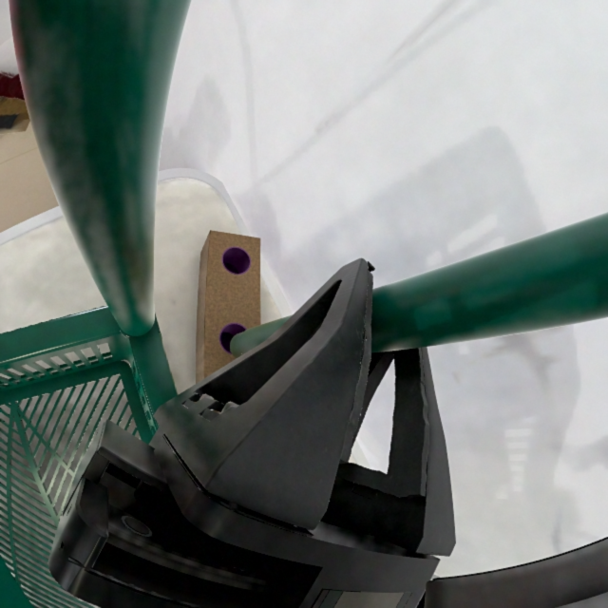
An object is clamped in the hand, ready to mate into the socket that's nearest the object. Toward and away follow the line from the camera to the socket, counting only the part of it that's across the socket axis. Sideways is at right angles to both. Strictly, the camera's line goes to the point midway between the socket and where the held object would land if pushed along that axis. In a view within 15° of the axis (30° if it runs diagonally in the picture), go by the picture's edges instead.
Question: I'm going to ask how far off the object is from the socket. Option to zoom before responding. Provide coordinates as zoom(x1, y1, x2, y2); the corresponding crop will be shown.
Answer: zoom(180, 310, 280, 410)
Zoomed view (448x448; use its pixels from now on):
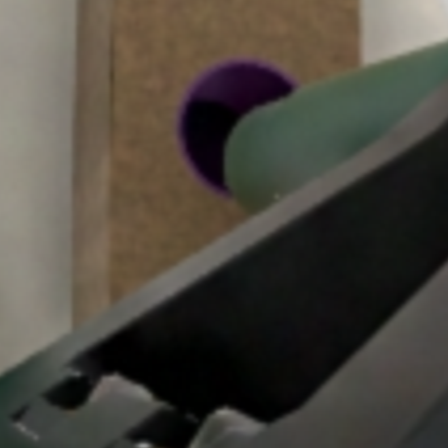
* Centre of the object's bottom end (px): [282, 165]
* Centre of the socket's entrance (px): [247, 129]
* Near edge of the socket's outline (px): [191, 161]
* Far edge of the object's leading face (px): [331, 135]
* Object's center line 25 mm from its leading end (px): [350, 152]
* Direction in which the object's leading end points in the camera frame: [-0.53, 0.19, 0.83]
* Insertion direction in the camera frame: [-0.45, 0.27, 0.85]
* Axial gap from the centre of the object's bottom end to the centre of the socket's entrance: 16.1 mm
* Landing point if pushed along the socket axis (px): [253, 179]
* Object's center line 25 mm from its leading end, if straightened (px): [335, 137]
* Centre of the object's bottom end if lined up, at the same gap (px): [275, 111]

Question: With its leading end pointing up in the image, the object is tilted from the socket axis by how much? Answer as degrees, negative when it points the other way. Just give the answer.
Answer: +6

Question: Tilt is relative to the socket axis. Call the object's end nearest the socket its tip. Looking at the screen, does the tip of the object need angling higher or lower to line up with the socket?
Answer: Lower

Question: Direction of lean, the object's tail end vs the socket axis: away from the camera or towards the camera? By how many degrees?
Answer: Away, 2°
